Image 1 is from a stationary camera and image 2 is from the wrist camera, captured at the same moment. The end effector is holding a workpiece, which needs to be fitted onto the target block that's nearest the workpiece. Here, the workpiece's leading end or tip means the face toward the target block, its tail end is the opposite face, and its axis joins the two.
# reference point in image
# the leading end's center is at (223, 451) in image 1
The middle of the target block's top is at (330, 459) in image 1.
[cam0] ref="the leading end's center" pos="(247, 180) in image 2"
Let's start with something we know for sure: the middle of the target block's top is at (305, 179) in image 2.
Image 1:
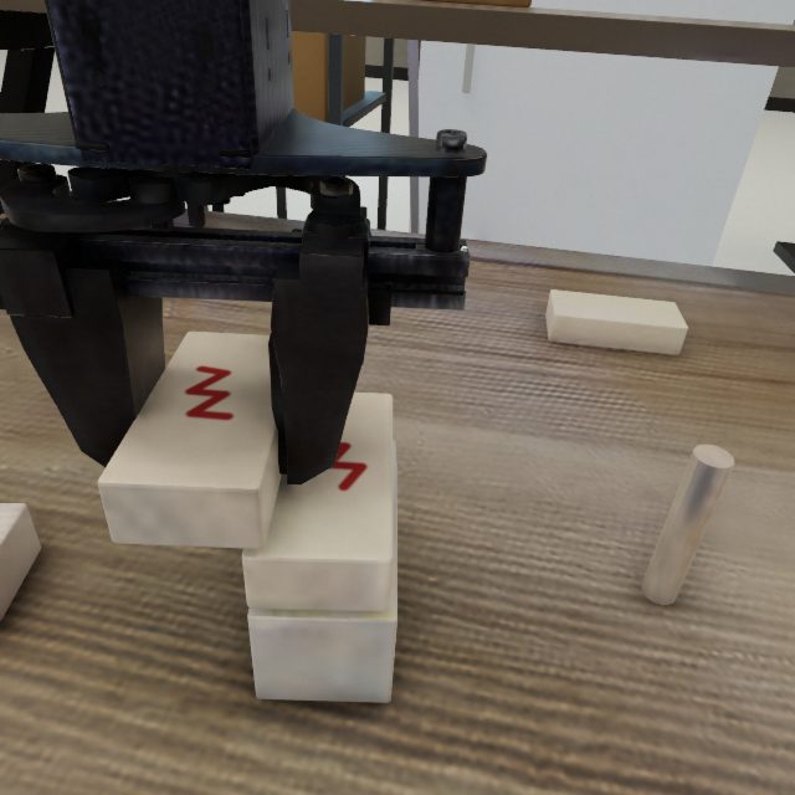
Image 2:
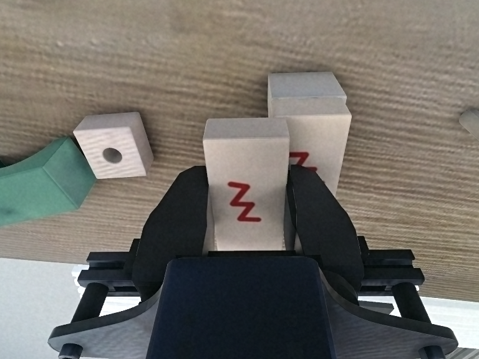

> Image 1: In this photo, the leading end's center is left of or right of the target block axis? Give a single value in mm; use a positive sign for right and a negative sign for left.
-24
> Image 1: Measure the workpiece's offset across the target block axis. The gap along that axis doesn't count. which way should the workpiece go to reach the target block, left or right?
right
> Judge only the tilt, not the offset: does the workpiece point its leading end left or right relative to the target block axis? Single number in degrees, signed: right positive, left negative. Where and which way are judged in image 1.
0
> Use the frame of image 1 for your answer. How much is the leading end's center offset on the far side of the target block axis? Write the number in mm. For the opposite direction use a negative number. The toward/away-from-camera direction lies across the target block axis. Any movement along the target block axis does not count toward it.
5
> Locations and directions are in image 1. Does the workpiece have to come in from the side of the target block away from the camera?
Yes
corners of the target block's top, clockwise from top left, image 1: (284, 387), (394, 391), (394, 562), (238, 557)
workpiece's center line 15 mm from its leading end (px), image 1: (217, 396)
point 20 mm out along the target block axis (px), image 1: (330, 385)
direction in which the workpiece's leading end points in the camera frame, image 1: [-0.06, 0.84, 0.53]
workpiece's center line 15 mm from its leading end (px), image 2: (248, 205)
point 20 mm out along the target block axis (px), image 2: (313, 213)
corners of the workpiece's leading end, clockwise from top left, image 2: (206, 117), (286, 115), (279, 228), (219, 229)
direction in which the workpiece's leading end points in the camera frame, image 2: [0.02, -0.62, 0.78]
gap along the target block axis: 1 mm
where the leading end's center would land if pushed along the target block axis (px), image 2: (247, 179)
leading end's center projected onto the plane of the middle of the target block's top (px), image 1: (223, 454)
